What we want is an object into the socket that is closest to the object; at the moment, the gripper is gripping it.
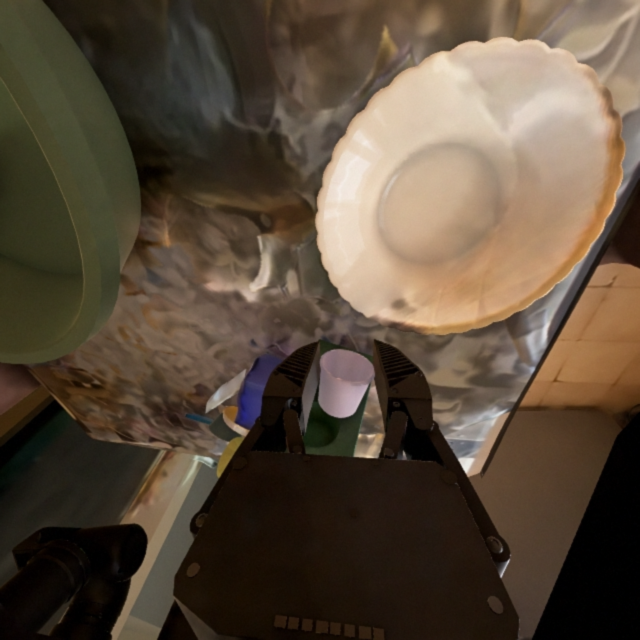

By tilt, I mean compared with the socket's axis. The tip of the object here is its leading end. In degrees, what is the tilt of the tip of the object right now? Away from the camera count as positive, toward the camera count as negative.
-10°

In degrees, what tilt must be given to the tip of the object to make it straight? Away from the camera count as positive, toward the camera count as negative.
+10°

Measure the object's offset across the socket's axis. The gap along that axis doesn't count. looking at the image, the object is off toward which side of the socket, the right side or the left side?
the right side

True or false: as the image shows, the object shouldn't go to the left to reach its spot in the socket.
False

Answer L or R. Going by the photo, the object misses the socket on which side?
R

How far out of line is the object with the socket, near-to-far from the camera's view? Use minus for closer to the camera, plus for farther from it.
+18.5 mm

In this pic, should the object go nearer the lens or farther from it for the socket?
Nearer
